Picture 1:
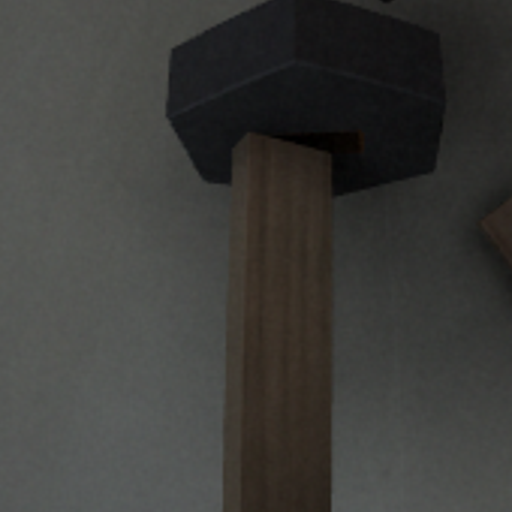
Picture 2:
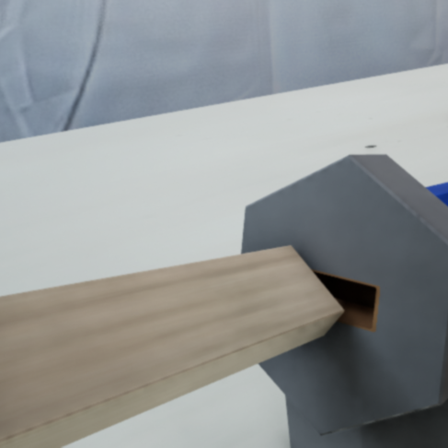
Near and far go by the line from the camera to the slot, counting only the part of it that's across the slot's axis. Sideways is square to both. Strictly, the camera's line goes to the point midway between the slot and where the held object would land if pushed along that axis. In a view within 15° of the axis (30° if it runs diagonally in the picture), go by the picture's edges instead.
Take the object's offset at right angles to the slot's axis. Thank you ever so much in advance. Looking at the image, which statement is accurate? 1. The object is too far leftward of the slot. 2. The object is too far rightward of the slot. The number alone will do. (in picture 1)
1
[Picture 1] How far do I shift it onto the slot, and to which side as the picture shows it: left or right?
5.3 mm to the right
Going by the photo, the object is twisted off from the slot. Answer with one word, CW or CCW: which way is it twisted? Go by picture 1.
CW
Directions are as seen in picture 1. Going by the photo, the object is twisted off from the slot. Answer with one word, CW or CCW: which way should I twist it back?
CCW
